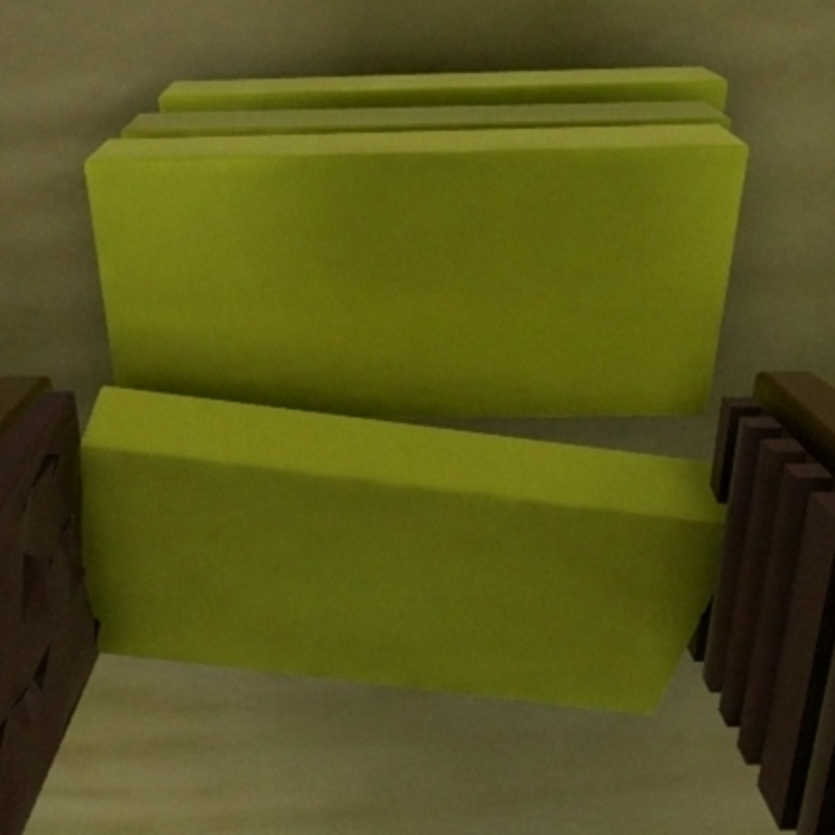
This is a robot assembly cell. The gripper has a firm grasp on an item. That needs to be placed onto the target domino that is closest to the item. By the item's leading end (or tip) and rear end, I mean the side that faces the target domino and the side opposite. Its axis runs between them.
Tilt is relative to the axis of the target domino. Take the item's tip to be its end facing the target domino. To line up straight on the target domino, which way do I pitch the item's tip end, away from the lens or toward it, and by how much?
Away from the lens, 8.8°

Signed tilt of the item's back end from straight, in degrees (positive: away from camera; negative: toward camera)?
+8.8°

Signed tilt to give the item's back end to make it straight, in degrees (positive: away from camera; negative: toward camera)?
-8.8°

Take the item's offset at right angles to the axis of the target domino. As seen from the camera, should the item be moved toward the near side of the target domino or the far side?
near

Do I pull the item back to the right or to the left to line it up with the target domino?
right

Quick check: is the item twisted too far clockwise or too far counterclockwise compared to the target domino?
clockwise

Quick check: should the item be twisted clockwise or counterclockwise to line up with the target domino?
counterclockwise

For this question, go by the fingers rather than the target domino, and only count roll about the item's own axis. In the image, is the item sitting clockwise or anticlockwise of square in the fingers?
clockwise
